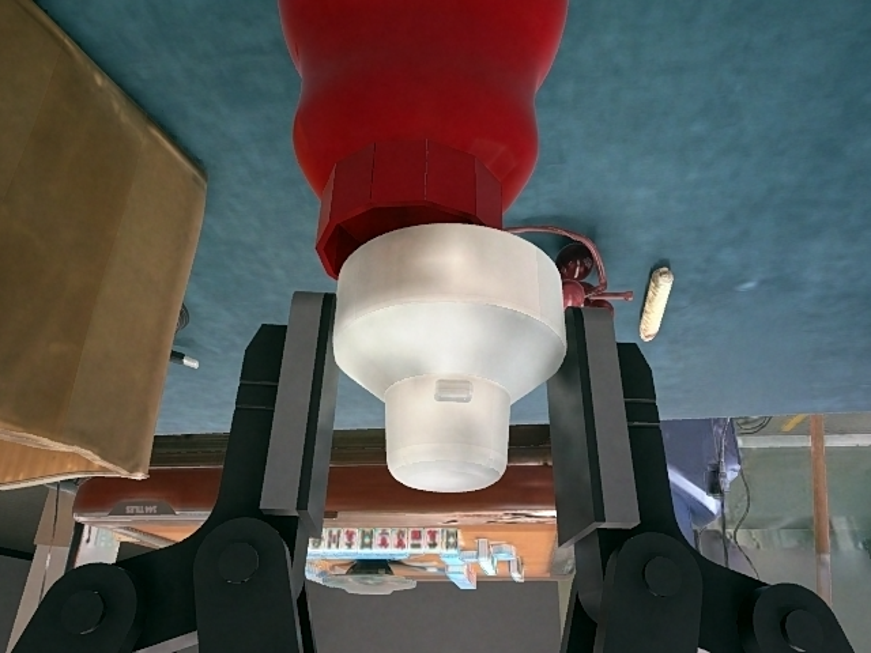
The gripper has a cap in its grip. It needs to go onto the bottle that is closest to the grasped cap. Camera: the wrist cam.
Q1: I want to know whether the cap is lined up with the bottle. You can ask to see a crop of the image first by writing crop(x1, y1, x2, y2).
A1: crop(300, 80, 750, 530)
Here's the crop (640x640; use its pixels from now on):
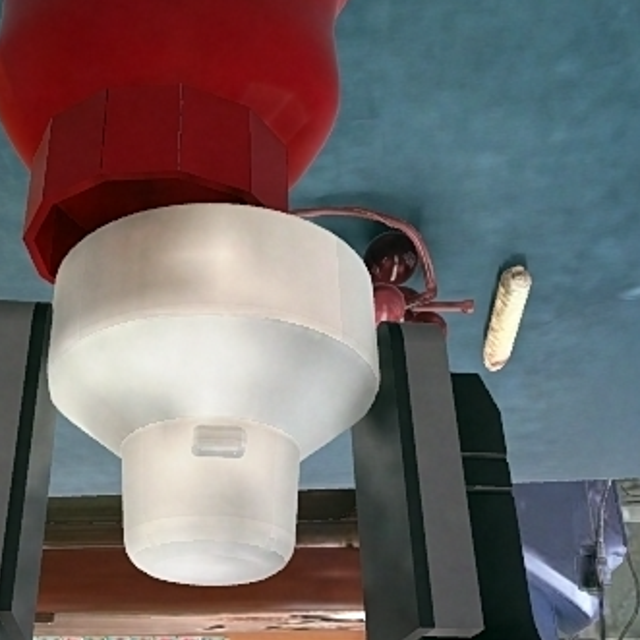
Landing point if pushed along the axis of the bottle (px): (213, 264)
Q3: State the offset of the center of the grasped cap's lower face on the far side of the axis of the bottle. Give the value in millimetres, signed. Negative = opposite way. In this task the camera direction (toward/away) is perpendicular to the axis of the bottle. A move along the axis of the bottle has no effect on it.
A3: 2.1
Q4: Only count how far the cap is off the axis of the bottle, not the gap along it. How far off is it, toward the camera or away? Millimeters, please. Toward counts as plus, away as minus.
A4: -2.1 mm
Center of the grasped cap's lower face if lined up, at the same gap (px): (156, 287)
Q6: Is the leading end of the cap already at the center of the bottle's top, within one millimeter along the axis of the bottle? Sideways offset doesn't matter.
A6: No
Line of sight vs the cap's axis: 58°
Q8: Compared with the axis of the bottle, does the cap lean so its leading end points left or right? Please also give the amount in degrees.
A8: 0°
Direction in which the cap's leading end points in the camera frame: [0.02, -0.88, 0.47]
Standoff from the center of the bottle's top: 5.2 mm
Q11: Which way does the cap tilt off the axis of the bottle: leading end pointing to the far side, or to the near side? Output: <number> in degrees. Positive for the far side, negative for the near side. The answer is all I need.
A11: 1
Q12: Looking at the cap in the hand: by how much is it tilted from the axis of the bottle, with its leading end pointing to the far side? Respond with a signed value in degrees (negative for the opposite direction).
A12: 1
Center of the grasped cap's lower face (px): (213, 297)
